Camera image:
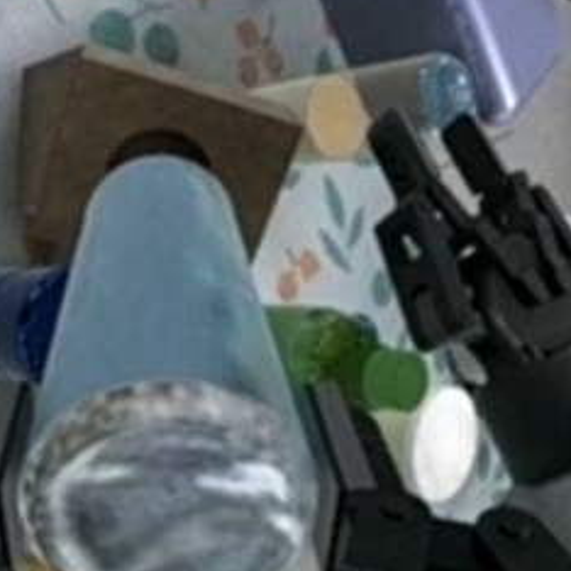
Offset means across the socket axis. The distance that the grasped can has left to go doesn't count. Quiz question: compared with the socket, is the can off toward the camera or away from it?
Toward it

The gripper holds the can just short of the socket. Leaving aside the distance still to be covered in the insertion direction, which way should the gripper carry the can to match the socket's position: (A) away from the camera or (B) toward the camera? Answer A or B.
A

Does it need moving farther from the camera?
Yes.
